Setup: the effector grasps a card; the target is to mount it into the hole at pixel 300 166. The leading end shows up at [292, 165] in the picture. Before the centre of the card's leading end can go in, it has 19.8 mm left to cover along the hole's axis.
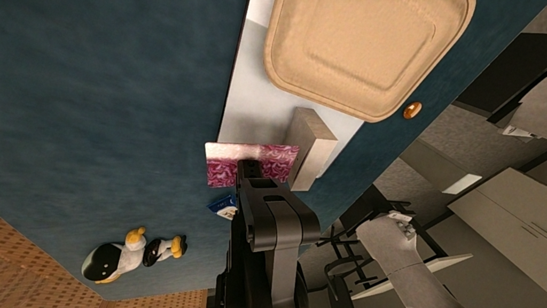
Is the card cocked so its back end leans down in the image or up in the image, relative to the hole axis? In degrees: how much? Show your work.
Leading end at [292, 165]
50 mm back along its center line: [246, 165]
If it were straight, that would be at [246, 164]
The difference has a component of 1.9 px down in the image
At about 0.99 px/mm, that's 1.9 / 0.99 = 1.9 mm
Its back end leans asin(1.9 / 50) = 2° that way, so its leading end points up in the image
=> 2 deg down
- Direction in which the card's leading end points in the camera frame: [0.96, 0.02, 0.29]
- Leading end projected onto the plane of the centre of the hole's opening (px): [308, 166]
